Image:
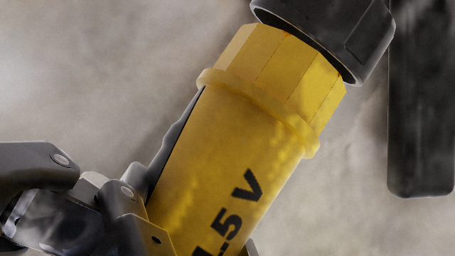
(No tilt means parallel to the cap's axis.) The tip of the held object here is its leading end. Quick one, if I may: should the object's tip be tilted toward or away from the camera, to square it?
Toward
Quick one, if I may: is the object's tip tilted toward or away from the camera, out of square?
Away
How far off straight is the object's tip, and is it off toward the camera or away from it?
15°, away from the camera
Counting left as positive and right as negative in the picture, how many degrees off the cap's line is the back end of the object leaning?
-3°
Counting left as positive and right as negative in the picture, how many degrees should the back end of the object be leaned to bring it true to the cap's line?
3°
